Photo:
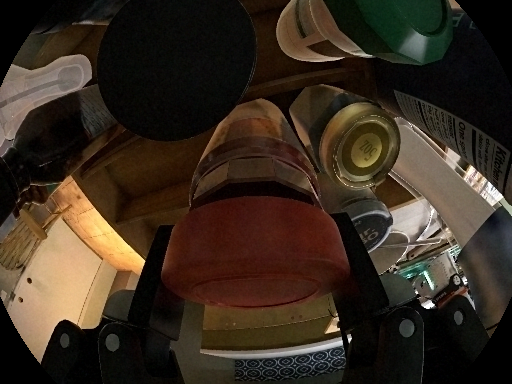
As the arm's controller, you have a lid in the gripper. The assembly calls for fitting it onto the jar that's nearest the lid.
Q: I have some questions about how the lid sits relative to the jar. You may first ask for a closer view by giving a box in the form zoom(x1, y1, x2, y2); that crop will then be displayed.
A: zoom(120, 120, 370, 370)
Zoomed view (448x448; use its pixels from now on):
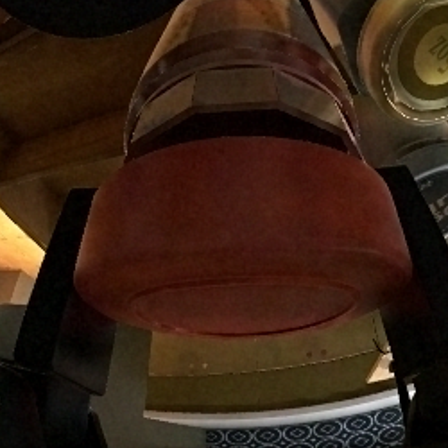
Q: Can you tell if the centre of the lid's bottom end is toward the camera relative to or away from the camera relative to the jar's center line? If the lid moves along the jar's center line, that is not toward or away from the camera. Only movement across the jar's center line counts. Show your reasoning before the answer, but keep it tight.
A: Leading end at [242, 237], jar at [244, 209]
Gap along the axis ≈ 5.0 mm
Pushed straight on, it lands at [242, 216]
Its miss has a component of 7.0 px away from the camera
Scale that way ≈ 3.23 px/mm
Offset = 7.0 / 3.23 = 2.2 mm
Answer: Away
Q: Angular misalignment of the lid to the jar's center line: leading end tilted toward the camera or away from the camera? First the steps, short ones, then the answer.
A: If it were straight, the lid would be seen about 55° from end-on
It's seen about 64° from end-on
Its tail end leans 64 - 55 = 9° away from the camera, so its leading end points toward the camera
Answer: Toward
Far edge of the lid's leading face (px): [244, 284]
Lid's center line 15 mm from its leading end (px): [245, 316]
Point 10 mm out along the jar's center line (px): [245, 254]
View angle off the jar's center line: 51°
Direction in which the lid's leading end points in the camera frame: [-0.03, -0.71, 0.70]
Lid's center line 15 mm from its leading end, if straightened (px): [245, 312]
